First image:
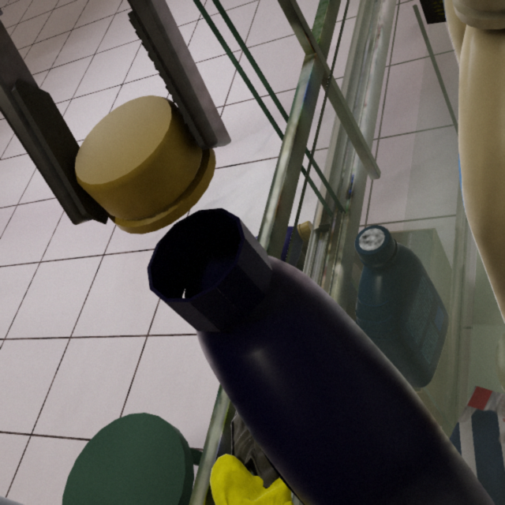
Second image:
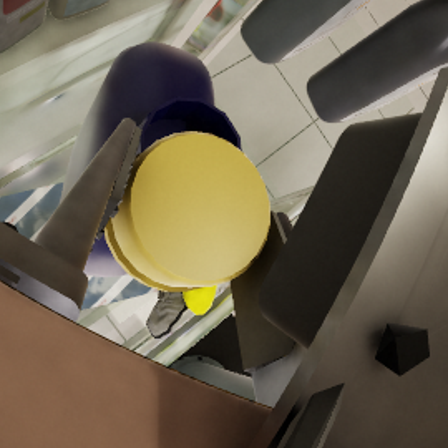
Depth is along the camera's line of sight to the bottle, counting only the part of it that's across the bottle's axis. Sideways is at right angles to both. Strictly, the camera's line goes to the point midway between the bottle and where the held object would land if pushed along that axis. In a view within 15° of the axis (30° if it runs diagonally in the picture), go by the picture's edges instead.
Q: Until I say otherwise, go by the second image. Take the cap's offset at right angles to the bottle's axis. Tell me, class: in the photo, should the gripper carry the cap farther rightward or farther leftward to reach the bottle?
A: It should carry it farther rightward.
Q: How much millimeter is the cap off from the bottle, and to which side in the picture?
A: 10.0 mm to the left
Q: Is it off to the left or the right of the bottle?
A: left
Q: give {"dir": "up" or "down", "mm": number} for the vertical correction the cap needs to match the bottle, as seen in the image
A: {"dir": "up", "mm": 27.8}
